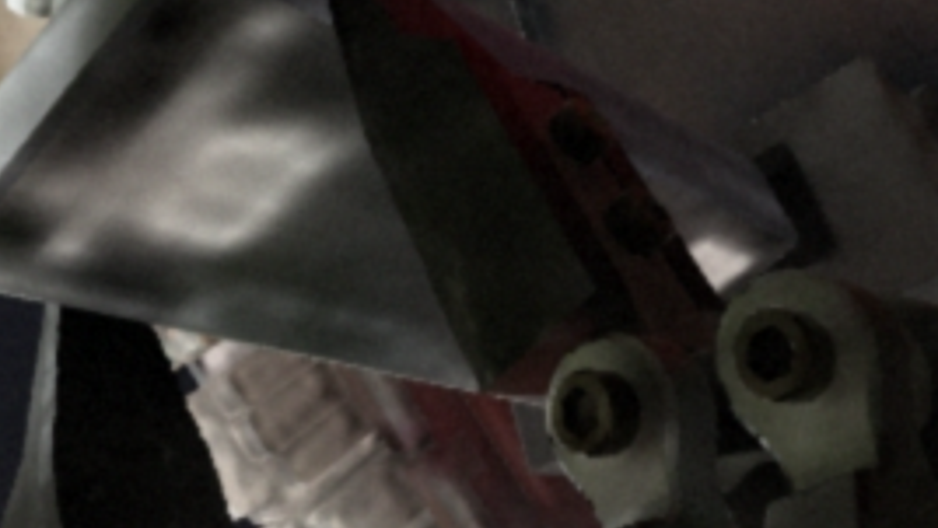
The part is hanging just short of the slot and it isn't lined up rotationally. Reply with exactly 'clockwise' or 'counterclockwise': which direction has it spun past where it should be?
counterclockwise
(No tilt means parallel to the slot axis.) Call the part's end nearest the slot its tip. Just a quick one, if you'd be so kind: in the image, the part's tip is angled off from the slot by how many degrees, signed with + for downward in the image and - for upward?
+2°
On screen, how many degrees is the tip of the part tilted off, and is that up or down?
2°, down
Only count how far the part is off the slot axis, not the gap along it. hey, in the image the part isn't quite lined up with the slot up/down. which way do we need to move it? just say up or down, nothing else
up
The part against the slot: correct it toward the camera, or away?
away
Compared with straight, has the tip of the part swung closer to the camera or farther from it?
closer
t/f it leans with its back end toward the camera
false
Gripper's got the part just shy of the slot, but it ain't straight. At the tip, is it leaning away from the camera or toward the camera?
Toward
